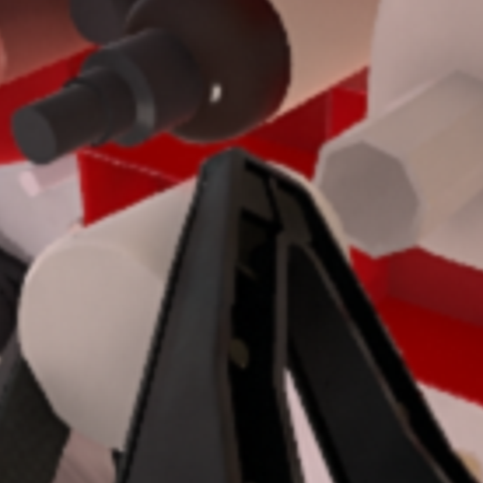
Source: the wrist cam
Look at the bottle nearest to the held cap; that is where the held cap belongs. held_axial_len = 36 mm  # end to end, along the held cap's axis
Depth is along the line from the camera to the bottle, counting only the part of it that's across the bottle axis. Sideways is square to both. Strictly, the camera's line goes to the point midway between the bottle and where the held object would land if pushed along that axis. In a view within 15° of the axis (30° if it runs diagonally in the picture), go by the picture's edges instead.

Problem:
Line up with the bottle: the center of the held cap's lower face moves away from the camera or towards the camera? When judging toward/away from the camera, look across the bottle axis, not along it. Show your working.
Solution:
Leading end at (260, 255), bottle at (367, 195)
Gap along the axis ≈ 28.1 mm
Pushed straight on, it lands at (367, 179)
Its miss has a component of 9.4 px towards the camera
Scale that way ≈ 5.2 px/mm
Offset = 9.4 / 5.2 = 1.8 mm
Answer: away

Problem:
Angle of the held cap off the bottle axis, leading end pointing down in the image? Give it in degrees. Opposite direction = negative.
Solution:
2

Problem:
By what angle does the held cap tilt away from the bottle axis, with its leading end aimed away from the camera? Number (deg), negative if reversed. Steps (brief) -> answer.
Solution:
If it were straight, the held cap would be seen about 45° from end-on
It's seen about 32° from end-on
Its back end leans 45 - 32 = 13° towards the camera, so its leading end points away from the camera
Answer: 13
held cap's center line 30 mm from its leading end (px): (136, 330)
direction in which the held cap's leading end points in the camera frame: [0.45, -0.30, 0.84]
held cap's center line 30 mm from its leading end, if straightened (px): (109, 362)
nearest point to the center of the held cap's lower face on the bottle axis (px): (261, 272)
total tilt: 13°
